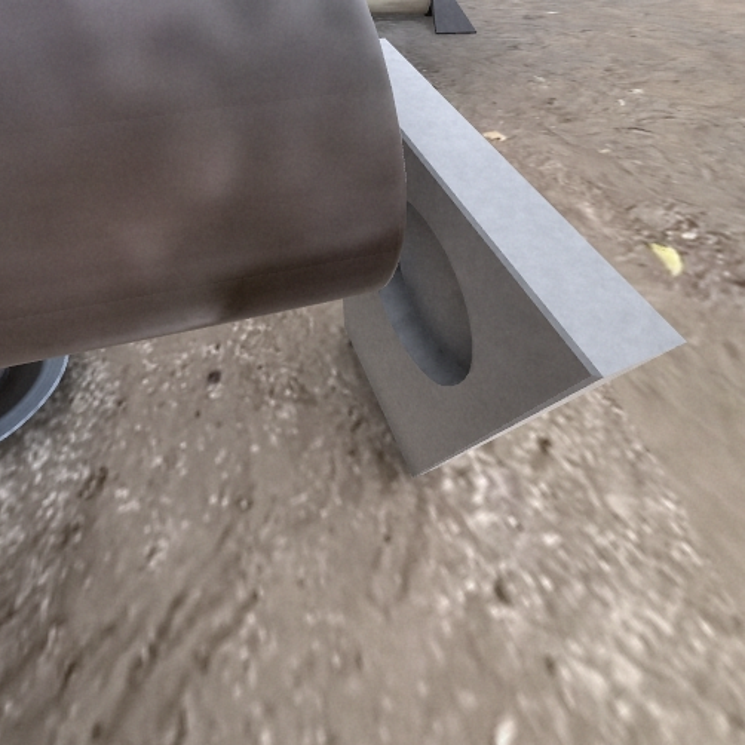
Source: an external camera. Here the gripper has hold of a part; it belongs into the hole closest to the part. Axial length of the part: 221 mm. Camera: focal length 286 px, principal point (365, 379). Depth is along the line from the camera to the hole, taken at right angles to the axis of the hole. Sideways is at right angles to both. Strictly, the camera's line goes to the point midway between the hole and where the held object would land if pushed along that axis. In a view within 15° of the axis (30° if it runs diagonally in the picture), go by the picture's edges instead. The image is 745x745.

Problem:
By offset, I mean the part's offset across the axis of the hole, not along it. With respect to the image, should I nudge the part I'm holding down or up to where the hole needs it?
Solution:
down
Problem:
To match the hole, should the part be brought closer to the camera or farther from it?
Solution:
Farther
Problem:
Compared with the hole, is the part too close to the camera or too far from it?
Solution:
Too close
